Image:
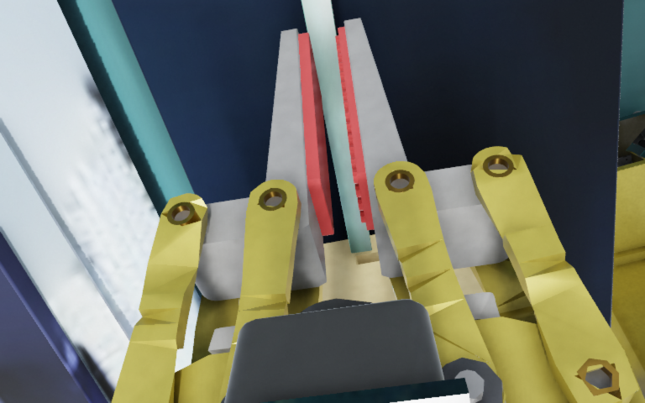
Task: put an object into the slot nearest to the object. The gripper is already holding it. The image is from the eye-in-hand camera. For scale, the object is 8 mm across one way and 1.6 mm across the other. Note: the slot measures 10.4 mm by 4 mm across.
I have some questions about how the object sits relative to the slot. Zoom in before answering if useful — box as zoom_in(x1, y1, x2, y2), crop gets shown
zoom_in(310, 200, 410, 300)
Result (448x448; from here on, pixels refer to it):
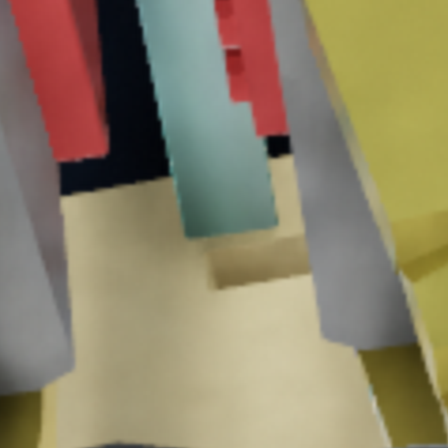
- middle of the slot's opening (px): (266, 261)
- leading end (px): (231, 228)
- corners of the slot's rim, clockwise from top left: (203, 251), (325, 230), (331, 270), (208, 292)
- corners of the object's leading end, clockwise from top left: (184, 228), (278, 215), (279, 228), (185, 241)
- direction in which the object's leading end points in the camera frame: [0.17, 0.76, 0.63]
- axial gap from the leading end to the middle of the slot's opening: 1.3 mm
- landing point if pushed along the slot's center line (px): (234, 236)
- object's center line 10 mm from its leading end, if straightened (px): (210, 162)

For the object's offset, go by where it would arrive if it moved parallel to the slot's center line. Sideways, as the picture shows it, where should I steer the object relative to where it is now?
Further right

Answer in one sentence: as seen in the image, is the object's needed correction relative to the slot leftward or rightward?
Its needed correction is rightward.

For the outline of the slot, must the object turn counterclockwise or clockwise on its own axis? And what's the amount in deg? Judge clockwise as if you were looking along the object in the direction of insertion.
0°

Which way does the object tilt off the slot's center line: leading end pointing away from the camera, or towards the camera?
towards

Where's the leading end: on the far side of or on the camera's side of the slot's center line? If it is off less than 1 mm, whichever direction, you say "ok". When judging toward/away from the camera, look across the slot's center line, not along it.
far side

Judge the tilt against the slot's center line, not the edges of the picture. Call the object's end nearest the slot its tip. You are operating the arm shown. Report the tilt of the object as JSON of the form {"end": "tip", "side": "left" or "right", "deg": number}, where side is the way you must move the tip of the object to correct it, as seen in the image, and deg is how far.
{"end": "tip", "side": "right", "deg": 6}

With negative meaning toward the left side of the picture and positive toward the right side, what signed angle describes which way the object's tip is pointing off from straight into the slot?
-6°
